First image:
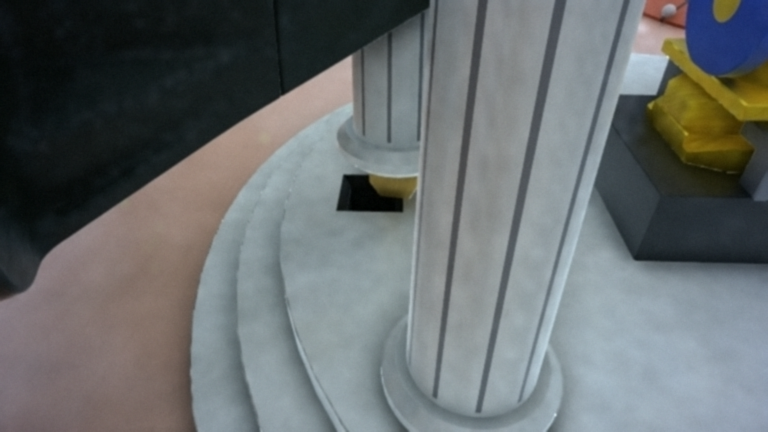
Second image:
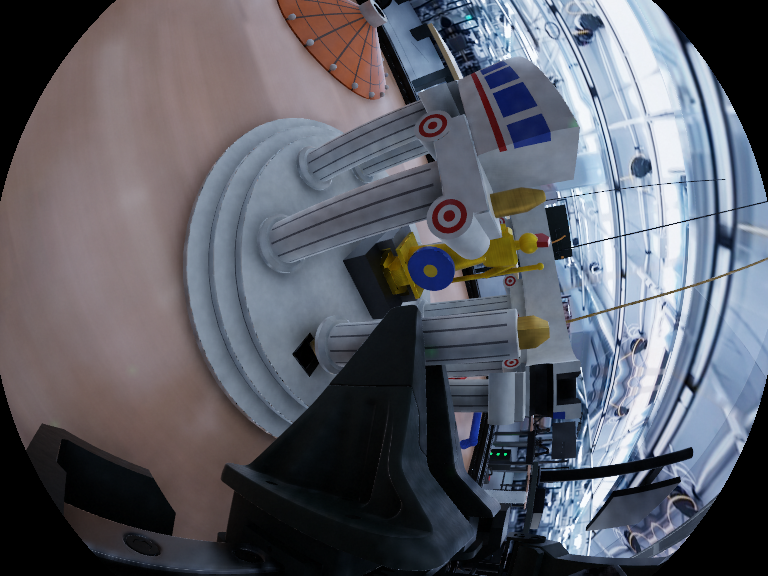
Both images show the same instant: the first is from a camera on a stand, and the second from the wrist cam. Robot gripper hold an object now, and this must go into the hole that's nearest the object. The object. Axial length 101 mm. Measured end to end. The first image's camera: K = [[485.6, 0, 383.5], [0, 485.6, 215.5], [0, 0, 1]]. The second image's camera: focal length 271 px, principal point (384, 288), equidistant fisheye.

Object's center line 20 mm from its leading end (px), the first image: (398, 112)
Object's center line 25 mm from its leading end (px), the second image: (356, 344)
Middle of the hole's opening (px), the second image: (309, 354)
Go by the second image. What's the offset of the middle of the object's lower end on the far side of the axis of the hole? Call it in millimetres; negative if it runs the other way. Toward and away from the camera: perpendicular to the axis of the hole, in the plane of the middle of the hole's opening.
4.1
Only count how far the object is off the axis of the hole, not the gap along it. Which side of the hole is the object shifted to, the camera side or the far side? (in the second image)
The far side, 4.1 mm.
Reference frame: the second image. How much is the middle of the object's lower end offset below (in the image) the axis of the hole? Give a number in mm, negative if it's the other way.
-4.6
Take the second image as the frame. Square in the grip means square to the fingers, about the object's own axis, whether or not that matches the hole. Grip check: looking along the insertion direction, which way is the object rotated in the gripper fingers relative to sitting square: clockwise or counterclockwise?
Clockwise
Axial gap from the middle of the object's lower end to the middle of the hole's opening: 0.5 mm
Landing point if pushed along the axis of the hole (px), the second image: (315, 345)
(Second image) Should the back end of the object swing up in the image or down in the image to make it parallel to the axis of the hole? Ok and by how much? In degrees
0°
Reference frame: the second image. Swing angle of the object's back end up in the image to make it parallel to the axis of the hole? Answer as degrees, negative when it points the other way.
0
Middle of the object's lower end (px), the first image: (397, 189)
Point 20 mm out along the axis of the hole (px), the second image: (341, 355)
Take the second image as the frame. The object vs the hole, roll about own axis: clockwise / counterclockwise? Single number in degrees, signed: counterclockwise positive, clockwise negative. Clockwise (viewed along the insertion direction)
-9
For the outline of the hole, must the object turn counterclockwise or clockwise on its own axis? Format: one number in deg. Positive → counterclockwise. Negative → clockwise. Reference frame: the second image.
9
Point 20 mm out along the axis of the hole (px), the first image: (369, 116)
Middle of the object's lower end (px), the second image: (316, 345)
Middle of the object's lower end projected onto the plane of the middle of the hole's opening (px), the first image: (397, 191)
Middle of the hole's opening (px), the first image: (371, 192)
